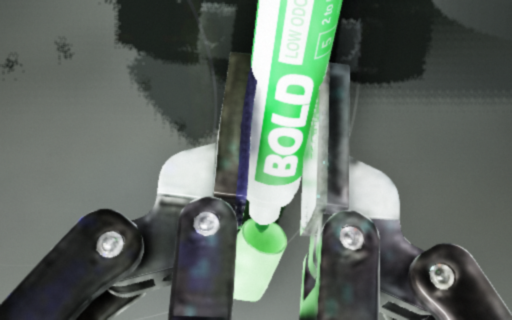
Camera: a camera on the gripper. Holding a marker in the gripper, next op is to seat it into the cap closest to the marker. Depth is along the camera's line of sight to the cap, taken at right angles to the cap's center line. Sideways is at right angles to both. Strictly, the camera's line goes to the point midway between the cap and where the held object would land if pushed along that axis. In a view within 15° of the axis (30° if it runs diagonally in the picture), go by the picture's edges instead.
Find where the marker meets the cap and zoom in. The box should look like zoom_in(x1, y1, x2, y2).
zoom_in(190, 150, 300, 260)
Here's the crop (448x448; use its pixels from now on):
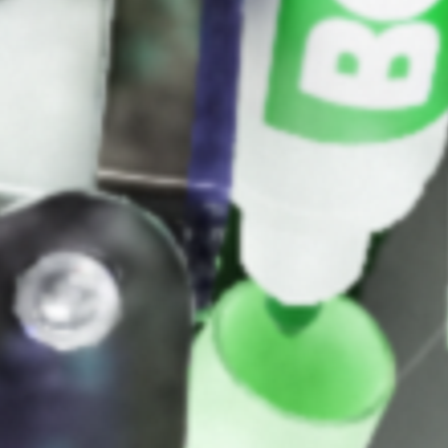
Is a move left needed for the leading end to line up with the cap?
no
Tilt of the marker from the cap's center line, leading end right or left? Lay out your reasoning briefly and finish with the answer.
Leading end at [289, 329]
30 mm back along its center line: [336, 49]
If it were straight, that would be at [432, 49]
The difference has a component of 85.0 px left
At about 14.76 px/mm, that's 85.0 / 14.76 = 5.8 mm
Its rear end leans asin(5.8 / 30) = 11° that way, so its leading end points right
Final answer: right
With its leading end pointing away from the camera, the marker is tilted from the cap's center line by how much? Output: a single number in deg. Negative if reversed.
7
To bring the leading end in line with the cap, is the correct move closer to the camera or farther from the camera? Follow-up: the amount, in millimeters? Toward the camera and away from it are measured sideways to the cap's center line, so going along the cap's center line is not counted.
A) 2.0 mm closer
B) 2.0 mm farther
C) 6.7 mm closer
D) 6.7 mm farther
B
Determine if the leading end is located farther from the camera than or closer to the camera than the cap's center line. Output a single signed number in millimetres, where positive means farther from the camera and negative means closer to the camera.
-2.0
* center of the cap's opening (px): [304, 348]
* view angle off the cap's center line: 45°
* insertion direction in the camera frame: [-0.32, 0.71, 0.62]
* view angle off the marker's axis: 39°
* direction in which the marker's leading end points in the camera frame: [-0.10, 0.71, 0.69]
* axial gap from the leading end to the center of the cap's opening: 3.1 mm
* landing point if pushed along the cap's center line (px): [276, 355]
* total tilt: 13°
